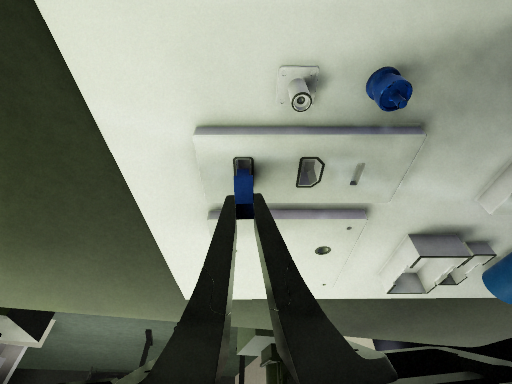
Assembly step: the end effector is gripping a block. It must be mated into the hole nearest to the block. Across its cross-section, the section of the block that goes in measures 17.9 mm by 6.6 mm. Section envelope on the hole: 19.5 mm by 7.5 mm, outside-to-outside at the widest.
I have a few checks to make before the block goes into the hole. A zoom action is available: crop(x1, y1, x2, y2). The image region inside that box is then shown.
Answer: crop(190, 130, 310, 250)
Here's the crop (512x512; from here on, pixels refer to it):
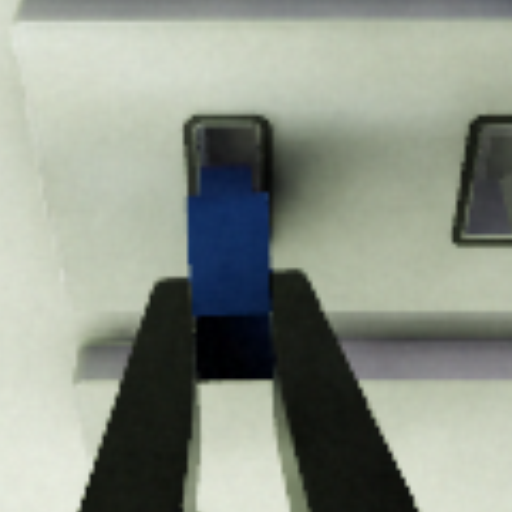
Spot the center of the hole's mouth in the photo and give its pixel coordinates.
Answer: (229, 186)
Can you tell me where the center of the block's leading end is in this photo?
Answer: (226, 224)
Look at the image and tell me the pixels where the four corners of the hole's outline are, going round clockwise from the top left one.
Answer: (196, 126), (257, 126), (259, 240), (204, 240)
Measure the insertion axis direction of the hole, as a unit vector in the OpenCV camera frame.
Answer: [-0.01, -0.70, 0.71]
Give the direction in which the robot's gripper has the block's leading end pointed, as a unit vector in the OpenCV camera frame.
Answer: [-0.07, -0.56, 0.82]
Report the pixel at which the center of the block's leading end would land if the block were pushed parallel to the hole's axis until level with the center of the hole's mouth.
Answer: (227, 206)
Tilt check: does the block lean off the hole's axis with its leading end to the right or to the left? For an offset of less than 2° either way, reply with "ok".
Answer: left
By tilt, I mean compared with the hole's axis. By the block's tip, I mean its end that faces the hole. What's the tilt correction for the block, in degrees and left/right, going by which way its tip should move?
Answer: 3° right
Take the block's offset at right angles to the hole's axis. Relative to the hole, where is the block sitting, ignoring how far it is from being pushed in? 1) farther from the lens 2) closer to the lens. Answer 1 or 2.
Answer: 1
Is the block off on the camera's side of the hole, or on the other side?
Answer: the other side
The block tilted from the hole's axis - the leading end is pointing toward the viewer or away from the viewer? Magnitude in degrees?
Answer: away, 10°
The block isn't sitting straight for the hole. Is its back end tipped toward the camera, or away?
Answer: Toward
